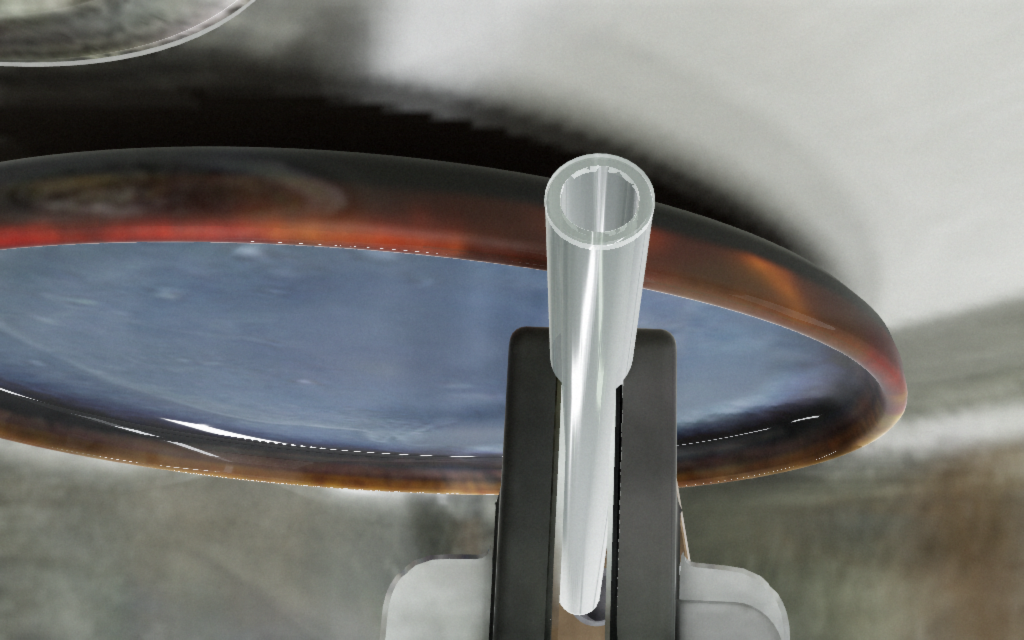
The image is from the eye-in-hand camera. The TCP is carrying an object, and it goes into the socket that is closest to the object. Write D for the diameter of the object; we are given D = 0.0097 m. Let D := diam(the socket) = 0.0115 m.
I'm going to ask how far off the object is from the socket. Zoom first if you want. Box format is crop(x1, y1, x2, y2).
crop(530, 530, 640, 640)
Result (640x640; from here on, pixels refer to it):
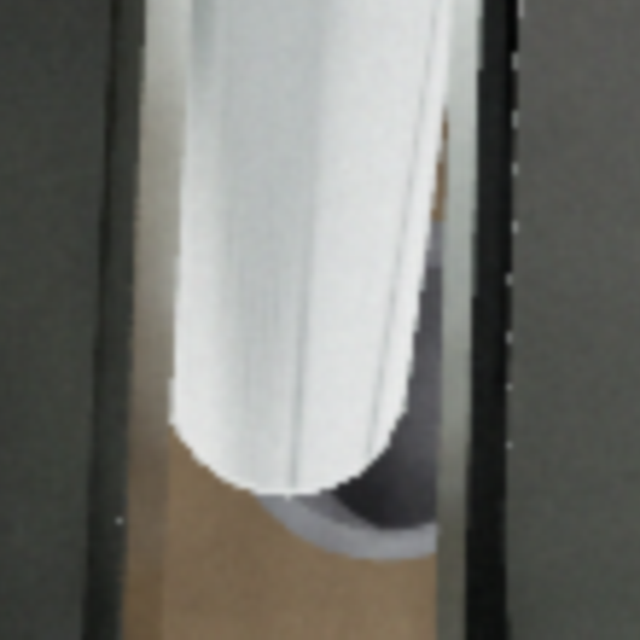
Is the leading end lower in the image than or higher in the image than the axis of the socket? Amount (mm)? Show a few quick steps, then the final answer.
Leading end at (284, 369), socket at (382, 384)
Gap along the axis ≈ 8.3 mm
Pushed straight in, it lands at (311, 379)
Its miss has a component of 5.7 px up in the image
Scale that way ≈ 25.34 px/mm
Offset = 5.7 / 25.34 = 0.2 mm
Final answer: Higher, 0.2 mm
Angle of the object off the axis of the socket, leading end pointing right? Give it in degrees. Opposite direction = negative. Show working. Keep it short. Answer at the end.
Leading end at (284, 369)
30 mm back along its center line: (294, 181)
If it were straight, that would be at (166, 327)
The difference has a component of 127.1 px right
At about 28.35 px/mm, that's 127.1 / 28.35 = 4.5 mm
Its rear end leans asin(4.5 / 30) = 9° that way, so its leading end points left
Final answer: -9
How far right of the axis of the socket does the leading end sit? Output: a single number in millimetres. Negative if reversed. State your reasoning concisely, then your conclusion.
Leading end at (284, 369), socket at (382, 384)
Gap along the axis ≈ 8.3 mm
Pushed straight in, it lands at (311, 379)
Its miss has a component of 70.0 px left
Scale that way ≈ 24.32 px/mm
Offset = 70.0 / 24.32 = 2.9 mm
Final answer: -2.9
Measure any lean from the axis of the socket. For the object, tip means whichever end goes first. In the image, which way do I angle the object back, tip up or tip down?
Tip up
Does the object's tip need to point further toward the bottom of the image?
No
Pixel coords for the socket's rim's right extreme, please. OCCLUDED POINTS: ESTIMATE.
(523, 382)
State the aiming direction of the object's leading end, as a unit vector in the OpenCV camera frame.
[0.05, 0.46, 0.89]
